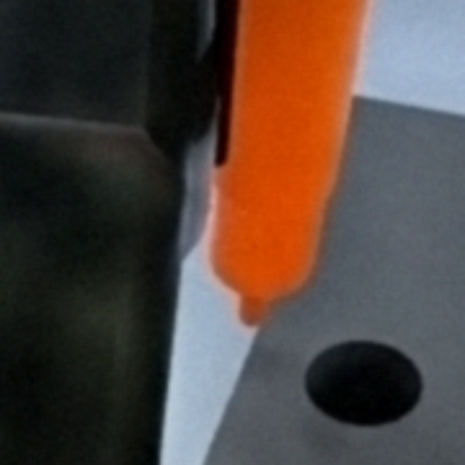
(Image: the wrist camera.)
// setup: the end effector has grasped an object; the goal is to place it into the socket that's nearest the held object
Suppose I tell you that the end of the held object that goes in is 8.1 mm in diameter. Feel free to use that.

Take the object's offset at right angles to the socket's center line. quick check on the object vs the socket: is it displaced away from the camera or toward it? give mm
away from the camera, 4 mm
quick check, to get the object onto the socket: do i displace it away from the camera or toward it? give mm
toward the camera, 4 mm
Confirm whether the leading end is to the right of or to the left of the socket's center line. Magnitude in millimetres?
9 mm left
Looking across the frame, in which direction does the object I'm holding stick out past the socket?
To the left.
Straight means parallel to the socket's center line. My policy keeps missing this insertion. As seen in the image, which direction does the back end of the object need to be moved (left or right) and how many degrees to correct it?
Left, 5 degrees
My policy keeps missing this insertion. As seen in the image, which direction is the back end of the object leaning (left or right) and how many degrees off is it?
Right, 5 degrees
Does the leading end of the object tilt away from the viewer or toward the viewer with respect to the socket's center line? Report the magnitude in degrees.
13° away
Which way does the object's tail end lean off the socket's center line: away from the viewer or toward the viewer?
toward
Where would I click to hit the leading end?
x=250, y=320
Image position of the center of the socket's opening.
x=363, y=382
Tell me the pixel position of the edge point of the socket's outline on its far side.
x=364, y=340
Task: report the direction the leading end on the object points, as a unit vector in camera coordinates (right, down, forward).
[-0.08, 0.59, 0.80]
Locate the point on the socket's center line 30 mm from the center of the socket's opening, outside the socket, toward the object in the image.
x=386, y=76
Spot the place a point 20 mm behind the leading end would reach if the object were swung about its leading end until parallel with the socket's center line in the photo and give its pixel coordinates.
x=254, y=123
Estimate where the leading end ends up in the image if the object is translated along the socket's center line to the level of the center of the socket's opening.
x=250, y=340
